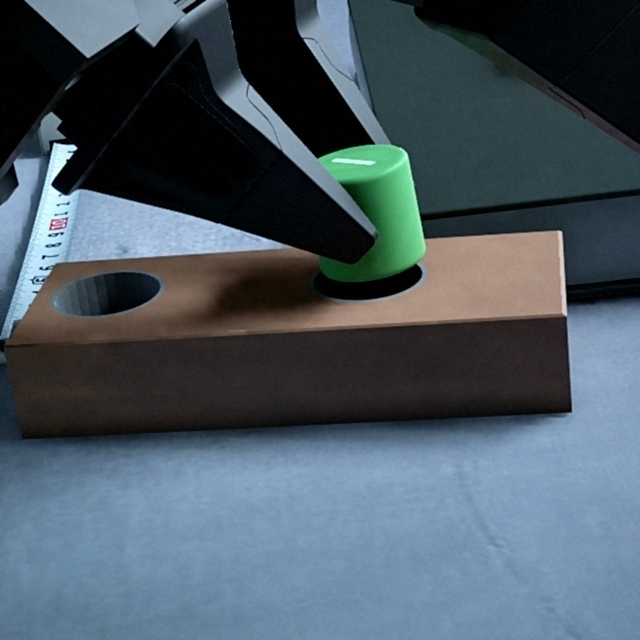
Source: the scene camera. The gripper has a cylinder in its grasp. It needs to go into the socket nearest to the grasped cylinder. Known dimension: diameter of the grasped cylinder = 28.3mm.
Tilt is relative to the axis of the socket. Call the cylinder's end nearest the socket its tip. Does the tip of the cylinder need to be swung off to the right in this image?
No.
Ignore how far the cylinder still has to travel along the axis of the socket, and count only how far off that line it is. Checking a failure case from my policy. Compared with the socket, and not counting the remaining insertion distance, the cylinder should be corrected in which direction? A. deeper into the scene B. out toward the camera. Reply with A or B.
B
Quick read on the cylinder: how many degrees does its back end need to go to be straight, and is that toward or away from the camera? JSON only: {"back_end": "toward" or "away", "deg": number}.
{"back_end": "toward", "deg": 2}
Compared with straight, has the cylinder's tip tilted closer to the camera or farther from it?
Closer to the camera.
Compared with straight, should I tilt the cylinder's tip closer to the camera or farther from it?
Farther from the camera.
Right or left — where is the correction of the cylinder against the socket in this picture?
Left
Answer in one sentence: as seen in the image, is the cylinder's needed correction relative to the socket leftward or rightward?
Its needed correction is leftward.
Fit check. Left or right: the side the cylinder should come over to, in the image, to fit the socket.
Left
